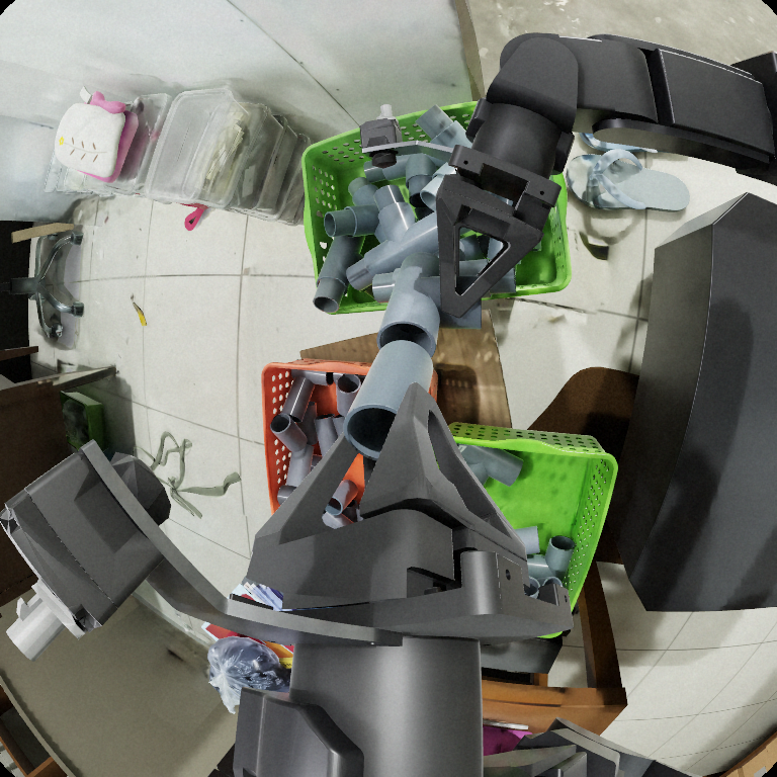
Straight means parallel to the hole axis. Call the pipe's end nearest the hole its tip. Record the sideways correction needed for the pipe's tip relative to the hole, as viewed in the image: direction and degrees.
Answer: Left, 3.6°
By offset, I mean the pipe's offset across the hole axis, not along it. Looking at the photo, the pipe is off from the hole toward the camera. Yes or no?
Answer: Yes
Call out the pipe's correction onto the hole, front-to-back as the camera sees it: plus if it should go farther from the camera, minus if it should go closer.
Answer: +18 mm
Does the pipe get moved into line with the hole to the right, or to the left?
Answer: left
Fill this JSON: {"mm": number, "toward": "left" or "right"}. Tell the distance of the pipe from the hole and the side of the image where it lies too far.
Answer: {"mm": 2, "toward": "right"}
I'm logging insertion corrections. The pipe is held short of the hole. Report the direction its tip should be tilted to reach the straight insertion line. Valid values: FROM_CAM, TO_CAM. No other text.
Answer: TO_CAM
